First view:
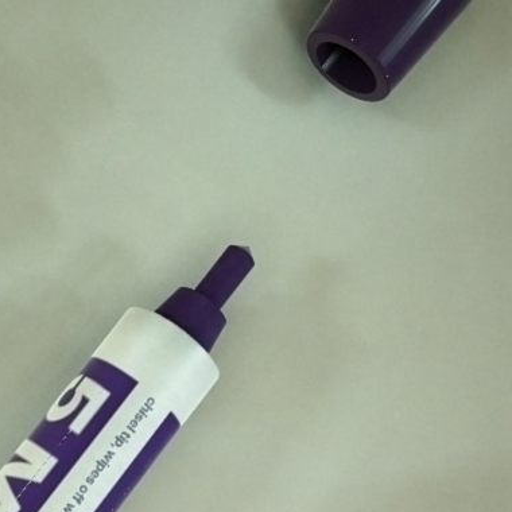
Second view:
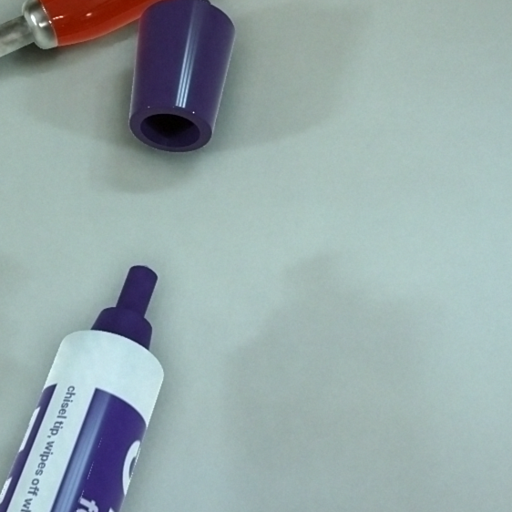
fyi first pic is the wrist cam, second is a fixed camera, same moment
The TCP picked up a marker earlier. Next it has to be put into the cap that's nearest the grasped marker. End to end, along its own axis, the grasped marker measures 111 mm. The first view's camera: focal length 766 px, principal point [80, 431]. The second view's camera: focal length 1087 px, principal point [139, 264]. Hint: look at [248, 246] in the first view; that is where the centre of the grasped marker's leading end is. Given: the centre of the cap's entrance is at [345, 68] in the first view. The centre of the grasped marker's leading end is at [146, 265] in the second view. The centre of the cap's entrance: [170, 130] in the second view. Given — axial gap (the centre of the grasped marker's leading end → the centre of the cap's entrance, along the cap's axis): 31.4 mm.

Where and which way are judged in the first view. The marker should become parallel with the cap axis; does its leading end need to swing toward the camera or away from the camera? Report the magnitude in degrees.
13 degrees toward

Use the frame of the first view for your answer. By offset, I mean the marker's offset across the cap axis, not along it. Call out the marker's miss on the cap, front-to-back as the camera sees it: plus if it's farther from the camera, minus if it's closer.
-5.7 mm

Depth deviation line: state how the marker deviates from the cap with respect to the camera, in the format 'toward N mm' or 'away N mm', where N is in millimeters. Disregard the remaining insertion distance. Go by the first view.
toward 5.7 mm
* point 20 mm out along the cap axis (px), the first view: [264, 174]
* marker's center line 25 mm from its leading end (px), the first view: [149, 373]
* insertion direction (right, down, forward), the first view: [0.60, -0.79, -0.11]
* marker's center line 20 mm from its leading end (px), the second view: [110, 365]
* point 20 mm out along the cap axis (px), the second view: [154, 225]
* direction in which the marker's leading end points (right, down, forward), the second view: [0.29, -0.78, 0.56]
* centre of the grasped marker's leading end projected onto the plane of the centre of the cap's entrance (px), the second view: [173, 108]
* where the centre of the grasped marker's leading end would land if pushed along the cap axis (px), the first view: [382, 73]
